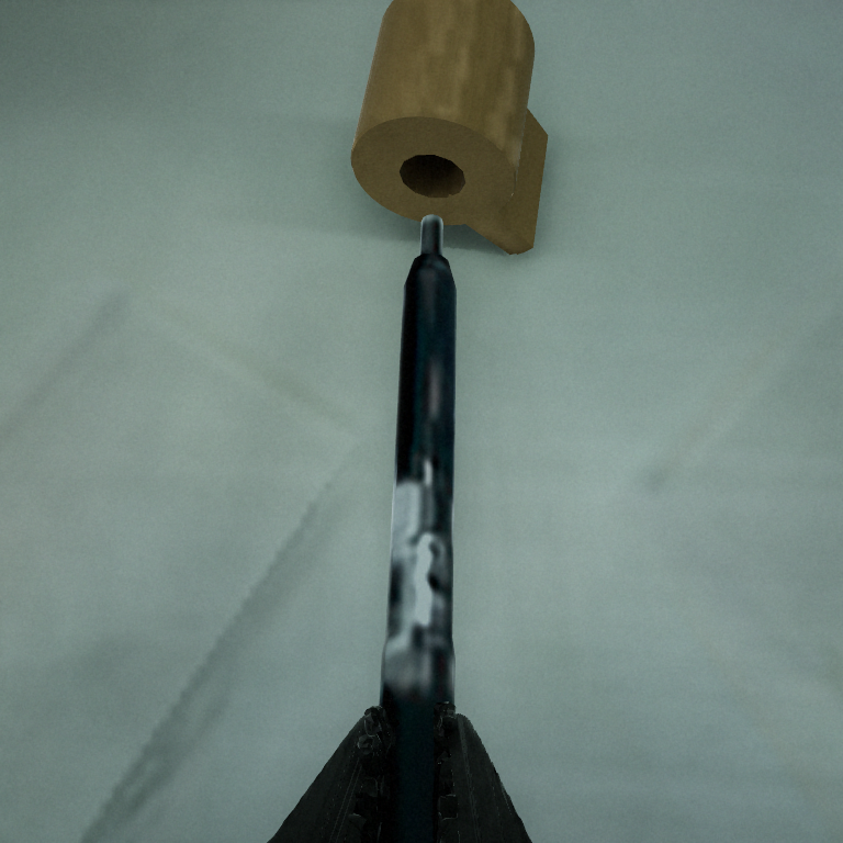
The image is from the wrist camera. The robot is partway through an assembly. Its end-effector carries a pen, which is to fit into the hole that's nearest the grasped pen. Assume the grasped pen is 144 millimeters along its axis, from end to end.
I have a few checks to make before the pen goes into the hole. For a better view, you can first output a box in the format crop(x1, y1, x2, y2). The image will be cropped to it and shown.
crop(240, 120, 550, 430)
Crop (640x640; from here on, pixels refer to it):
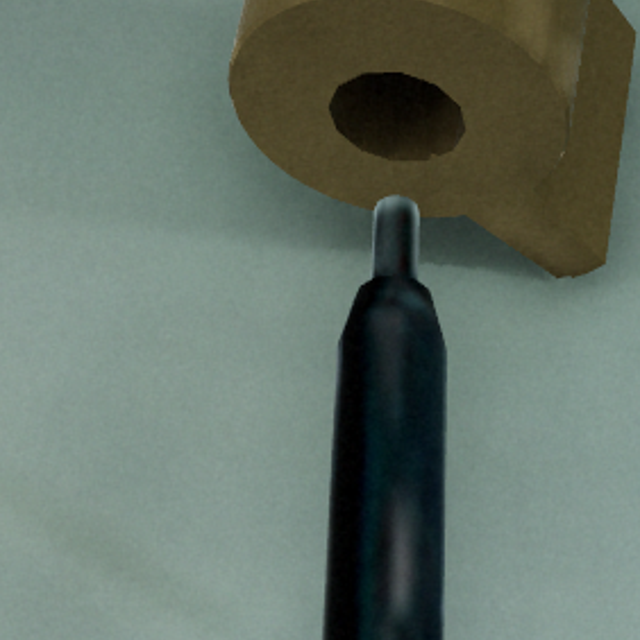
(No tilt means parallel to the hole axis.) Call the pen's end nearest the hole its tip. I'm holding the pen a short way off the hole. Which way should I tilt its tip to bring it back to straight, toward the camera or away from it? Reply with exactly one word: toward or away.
toward
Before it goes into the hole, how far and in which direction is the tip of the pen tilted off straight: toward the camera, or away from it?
10° away from the camera
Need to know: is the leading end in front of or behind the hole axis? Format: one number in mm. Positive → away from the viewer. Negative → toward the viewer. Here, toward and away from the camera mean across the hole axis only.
+0.5
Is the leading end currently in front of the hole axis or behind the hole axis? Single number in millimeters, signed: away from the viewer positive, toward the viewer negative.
+0.5
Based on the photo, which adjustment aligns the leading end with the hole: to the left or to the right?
Left
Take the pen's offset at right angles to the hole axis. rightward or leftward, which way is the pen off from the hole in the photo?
rightward
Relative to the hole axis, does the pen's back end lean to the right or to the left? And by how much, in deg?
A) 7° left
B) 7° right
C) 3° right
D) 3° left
B
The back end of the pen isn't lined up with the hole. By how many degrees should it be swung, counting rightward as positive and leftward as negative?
-7°
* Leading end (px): (396, 211)
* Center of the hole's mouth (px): (396, 118)
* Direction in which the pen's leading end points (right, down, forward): [0.03, -0.90, 0.43]
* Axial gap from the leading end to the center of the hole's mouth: 10.4 mm
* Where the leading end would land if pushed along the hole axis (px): (412, 125)
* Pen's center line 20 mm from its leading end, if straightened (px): (363, 387)
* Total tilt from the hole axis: 12°
